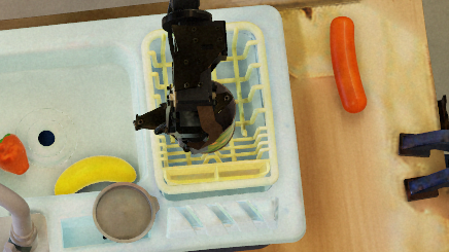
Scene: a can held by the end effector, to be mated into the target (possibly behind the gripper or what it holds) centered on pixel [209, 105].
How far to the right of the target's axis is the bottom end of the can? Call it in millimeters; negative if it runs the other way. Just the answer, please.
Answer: -3.8

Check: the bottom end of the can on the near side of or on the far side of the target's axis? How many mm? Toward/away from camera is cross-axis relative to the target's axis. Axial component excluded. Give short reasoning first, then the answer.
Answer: Lower end at (203, 123), target at (209, 105)
Gap along the axis ≈ 3.1 mm
Pushed straight in, it lands at (203, 124)
Its miss has a component of 19.5 px to the near side
Scale that way ≈ 0.91 px/mm
Offset = 19.5 / 0.91 = 21.4 mm
Final answer: Near side, 21.4 mm
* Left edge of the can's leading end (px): (172, 119)
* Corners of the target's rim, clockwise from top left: (146, 35), (255, 26), (273, 176), (162, 187)
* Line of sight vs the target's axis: 17 degrees
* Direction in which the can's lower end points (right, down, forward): [-0.01, 0.29, 0.96]
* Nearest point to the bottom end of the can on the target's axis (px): (209, 104)
